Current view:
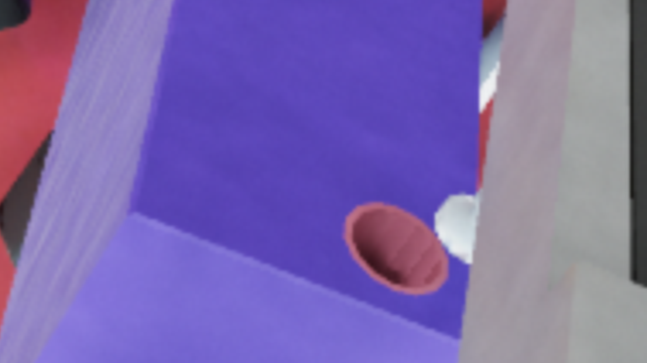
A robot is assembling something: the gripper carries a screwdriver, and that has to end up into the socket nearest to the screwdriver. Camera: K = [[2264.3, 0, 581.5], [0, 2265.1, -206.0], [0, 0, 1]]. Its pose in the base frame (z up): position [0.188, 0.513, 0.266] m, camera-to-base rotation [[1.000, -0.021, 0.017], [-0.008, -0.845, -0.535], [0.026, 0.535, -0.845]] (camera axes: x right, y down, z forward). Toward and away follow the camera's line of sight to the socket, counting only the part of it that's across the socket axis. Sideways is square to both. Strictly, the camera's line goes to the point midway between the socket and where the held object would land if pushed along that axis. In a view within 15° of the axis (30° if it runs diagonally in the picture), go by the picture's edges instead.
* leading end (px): [466, 238]
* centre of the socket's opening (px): [396, 248]
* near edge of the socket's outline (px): [376, 274]
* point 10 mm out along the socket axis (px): [448, 175]
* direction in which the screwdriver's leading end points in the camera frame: [-0.52, 0.73, 0.44]
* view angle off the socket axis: 51 deg
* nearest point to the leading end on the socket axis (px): [412, 226]
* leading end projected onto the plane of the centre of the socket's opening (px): [450, 260]
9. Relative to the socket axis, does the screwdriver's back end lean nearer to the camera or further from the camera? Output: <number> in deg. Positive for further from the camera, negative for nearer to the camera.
1
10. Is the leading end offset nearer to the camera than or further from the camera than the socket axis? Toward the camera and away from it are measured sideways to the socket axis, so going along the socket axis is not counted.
further
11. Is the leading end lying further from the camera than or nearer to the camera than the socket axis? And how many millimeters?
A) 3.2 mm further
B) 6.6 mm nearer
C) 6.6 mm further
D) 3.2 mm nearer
A
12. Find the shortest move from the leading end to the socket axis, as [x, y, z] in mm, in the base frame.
[-4.7, 2.8, 1.2]
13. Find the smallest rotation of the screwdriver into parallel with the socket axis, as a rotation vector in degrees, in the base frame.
[1, 0, 1]
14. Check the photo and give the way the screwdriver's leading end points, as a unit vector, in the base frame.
[-0.53, -0.85, 0.01]
